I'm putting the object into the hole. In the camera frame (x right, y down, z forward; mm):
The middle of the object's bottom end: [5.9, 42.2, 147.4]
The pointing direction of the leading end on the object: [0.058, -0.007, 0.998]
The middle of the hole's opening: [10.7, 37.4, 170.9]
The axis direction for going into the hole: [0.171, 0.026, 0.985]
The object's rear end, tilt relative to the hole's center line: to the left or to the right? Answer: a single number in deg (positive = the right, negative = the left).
7
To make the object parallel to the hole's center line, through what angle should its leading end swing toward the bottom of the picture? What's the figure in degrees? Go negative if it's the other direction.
2
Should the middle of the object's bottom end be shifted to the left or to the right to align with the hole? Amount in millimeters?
Right, 1 mm
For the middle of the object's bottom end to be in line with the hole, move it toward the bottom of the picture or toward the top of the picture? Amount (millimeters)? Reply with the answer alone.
Up, 5 mm
